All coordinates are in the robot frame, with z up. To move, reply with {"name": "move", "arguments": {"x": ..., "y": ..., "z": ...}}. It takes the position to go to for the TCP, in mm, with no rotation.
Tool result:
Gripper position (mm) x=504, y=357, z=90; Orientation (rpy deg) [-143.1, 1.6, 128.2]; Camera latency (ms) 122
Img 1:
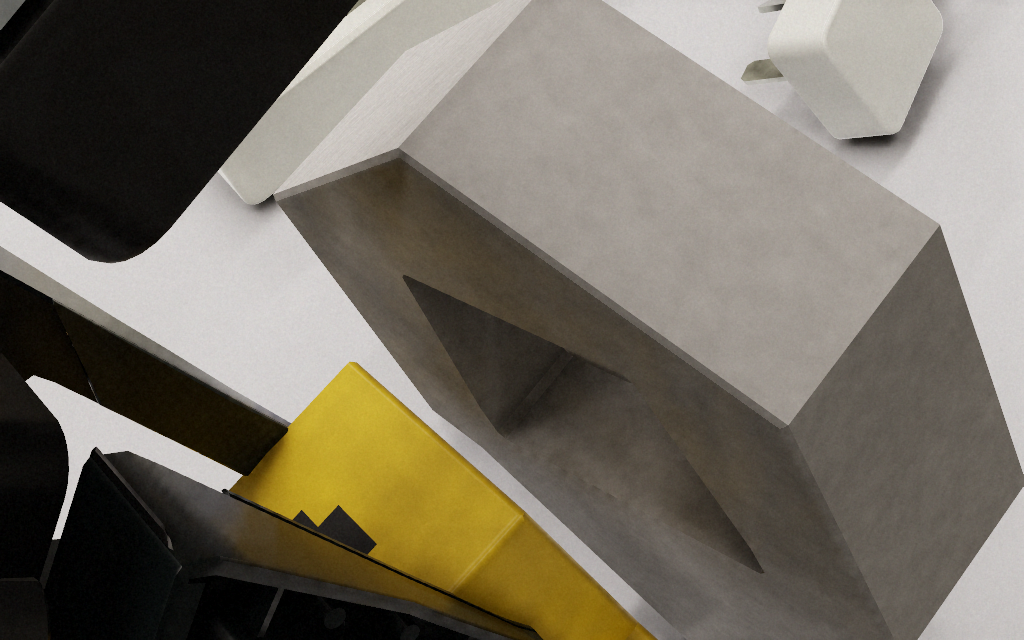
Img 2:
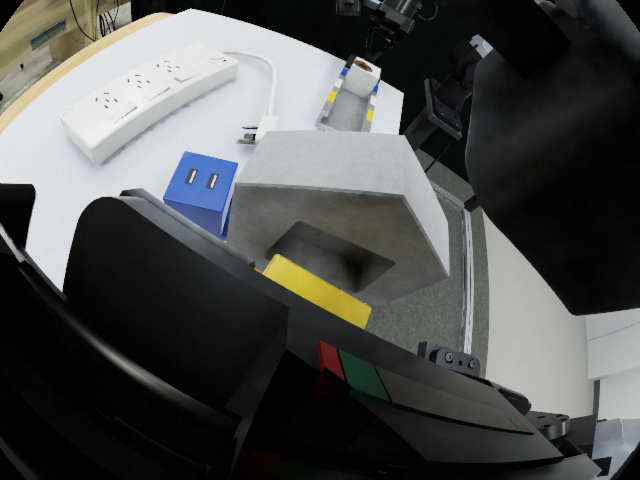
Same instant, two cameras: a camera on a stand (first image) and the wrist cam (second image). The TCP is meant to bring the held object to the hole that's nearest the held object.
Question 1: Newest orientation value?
[-143.1, 1.6, 128.2]
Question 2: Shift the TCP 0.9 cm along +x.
{"name": "move", "arguments": {"x": 513, "y": 357, "z": 90}}
